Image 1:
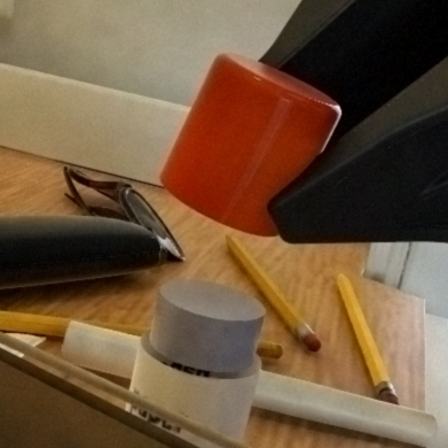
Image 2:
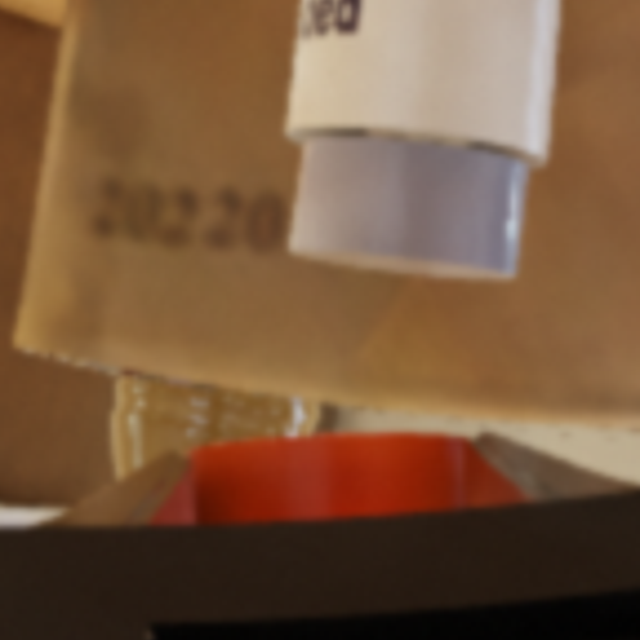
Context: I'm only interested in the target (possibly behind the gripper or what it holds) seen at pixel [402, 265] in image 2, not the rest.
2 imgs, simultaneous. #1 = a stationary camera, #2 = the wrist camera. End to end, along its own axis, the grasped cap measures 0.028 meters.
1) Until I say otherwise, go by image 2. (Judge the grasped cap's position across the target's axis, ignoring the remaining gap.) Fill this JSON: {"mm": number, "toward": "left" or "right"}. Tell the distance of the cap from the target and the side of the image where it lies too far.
{"mm": 4.4, "toward": "left"}

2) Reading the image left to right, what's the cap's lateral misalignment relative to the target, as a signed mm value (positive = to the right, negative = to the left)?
-4.4 mm

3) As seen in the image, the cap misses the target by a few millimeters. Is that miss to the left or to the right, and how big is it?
To the left, 4.4 mm

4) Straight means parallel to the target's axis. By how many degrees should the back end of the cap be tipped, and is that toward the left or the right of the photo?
10°, toward the left.

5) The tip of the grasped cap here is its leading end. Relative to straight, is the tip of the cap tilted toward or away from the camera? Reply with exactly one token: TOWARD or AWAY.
AWAY

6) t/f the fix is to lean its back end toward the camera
false

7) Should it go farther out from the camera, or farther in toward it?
Farther out from the camera, 0.7 mm.

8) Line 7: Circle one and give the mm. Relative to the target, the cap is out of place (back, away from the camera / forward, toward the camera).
Forward, toward the camera, 0.7 mm
